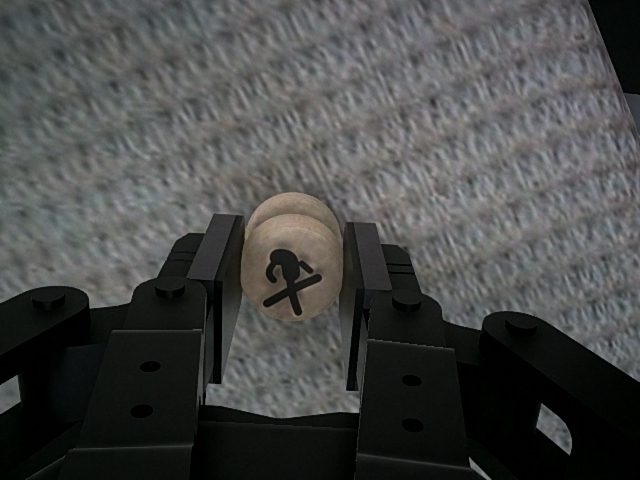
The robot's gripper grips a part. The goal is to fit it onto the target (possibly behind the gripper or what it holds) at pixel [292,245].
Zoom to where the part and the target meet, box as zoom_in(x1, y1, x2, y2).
zoom_in(200, 160, 370, 330)
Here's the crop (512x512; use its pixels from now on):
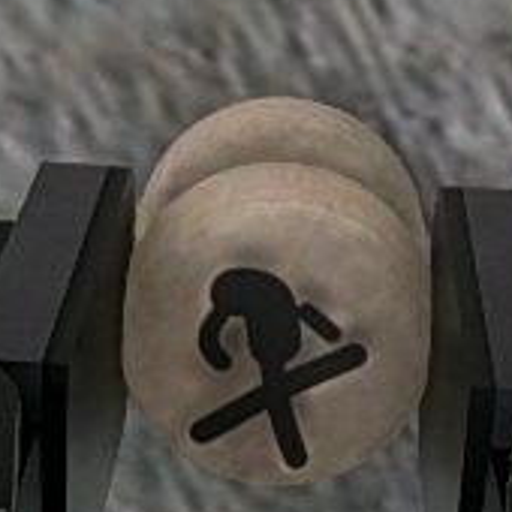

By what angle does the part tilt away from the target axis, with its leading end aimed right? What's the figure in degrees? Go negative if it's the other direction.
0

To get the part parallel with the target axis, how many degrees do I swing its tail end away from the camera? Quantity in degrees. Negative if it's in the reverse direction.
-7

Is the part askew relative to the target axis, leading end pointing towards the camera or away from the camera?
Towards
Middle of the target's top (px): (278, 257)
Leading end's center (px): (280, 296)
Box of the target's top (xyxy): [140, 121, 416, 388]
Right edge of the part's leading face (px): (428, 308)
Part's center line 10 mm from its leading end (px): (276, 349)
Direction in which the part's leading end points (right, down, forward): [-0.01, -0.38, 0.92]
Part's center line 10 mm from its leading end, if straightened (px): (277, 333)
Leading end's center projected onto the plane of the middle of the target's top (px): (282, 261)
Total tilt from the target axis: 7°
